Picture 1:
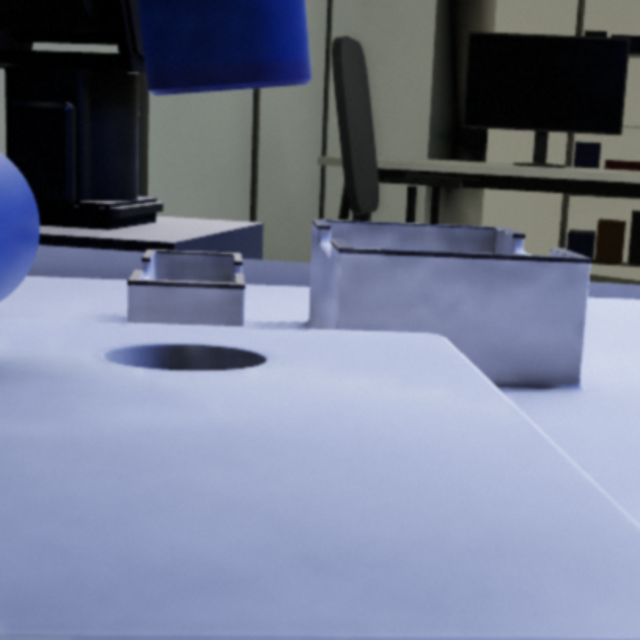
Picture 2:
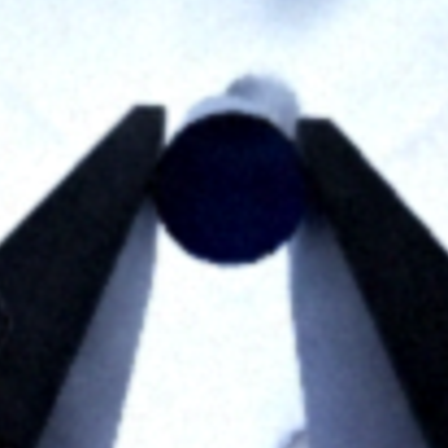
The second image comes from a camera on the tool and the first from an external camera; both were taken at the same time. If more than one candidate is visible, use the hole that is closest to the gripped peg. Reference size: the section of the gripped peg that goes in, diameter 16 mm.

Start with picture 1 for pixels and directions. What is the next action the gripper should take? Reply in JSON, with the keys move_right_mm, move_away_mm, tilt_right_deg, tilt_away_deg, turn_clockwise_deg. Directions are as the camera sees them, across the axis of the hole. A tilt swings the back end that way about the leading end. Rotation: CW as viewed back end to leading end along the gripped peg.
{"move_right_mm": -4.0, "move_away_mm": 3.8, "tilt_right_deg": 7, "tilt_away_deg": 1, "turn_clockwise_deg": 0}
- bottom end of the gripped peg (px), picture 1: [230, 90]
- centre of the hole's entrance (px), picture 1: [185, 356]
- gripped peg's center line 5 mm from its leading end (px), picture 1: [225, 37]
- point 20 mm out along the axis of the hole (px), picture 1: [188, 162]
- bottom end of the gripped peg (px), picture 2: [223, 142]
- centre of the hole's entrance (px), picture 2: [259, 114]
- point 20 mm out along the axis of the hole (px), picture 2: [257, 132]
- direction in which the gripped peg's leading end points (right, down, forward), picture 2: [0.02, -0.05, 1.00]
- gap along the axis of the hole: 27.2 mm
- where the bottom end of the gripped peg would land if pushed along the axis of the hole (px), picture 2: [231, 115]
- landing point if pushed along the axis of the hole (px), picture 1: [224, 363]
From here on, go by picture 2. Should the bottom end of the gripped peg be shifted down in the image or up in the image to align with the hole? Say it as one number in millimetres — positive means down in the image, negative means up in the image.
-0.3
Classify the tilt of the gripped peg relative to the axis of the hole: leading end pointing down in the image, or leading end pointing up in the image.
down
